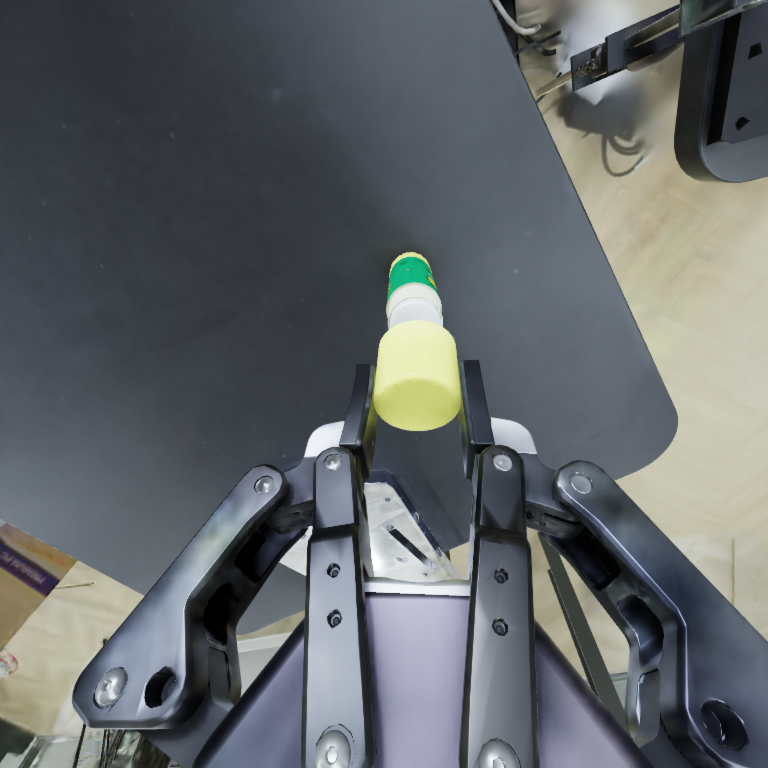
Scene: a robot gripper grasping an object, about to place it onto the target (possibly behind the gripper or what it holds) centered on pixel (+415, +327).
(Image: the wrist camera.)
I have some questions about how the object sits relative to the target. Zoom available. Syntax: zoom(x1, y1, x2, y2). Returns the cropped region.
zoom(340, 260, 530, 450)
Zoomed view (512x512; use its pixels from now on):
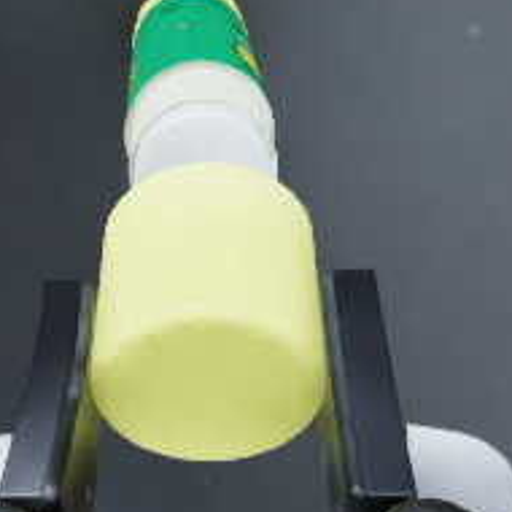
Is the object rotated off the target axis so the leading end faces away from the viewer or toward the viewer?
toward
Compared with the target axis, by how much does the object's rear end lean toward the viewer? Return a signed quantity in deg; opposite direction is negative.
-16
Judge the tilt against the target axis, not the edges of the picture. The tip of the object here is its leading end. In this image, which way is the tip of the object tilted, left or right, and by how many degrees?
Right, 4 degrees
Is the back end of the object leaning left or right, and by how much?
Left, 4°
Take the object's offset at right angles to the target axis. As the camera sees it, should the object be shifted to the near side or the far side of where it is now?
the far side
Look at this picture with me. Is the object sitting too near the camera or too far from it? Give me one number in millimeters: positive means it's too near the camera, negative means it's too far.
+2 mm
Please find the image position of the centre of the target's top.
(203, 181)
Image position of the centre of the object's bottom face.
(207, 245)
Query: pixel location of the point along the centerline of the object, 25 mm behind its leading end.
(207, 371)
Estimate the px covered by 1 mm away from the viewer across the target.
5.3
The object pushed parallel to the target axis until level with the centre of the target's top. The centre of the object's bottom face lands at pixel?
(200, 173)
